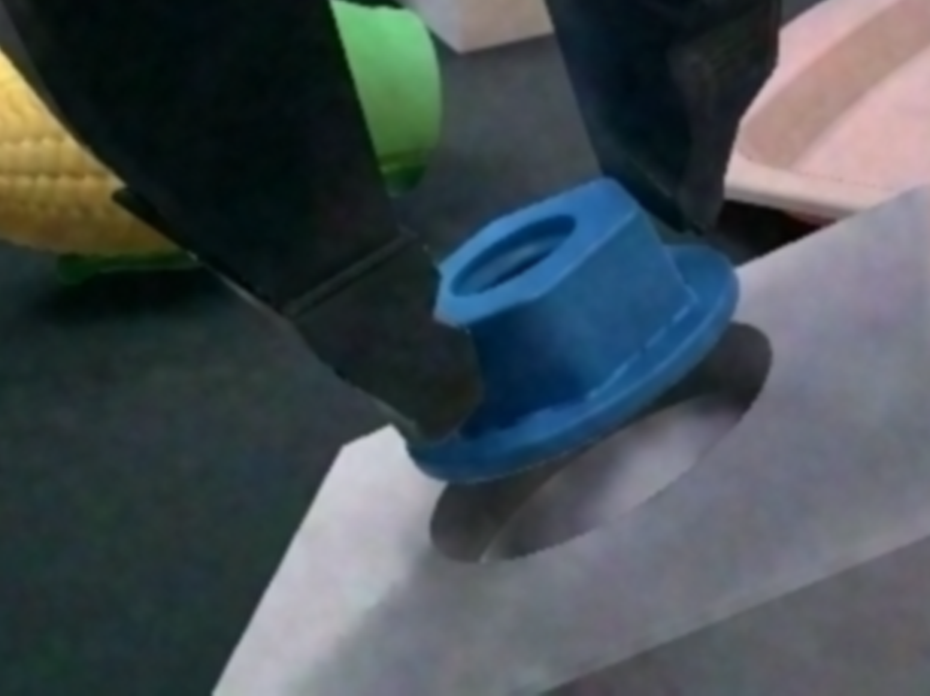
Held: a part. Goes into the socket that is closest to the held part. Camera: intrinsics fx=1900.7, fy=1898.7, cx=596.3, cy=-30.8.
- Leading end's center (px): (577, 368)
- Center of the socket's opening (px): (599, 434)
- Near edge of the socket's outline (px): (638, 504)
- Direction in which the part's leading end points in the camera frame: [0.47, 0.86, 0.18]
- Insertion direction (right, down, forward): [0.48, 0.86, 0.16]

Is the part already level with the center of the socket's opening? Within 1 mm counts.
No
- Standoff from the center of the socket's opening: 5.2 mm
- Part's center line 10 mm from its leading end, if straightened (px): (525, 277)
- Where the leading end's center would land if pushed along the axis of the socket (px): (604, 414)

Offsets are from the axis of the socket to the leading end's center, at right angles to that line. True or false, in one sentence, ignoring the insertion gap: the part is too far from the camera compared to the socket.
True, it is too far from the camera.
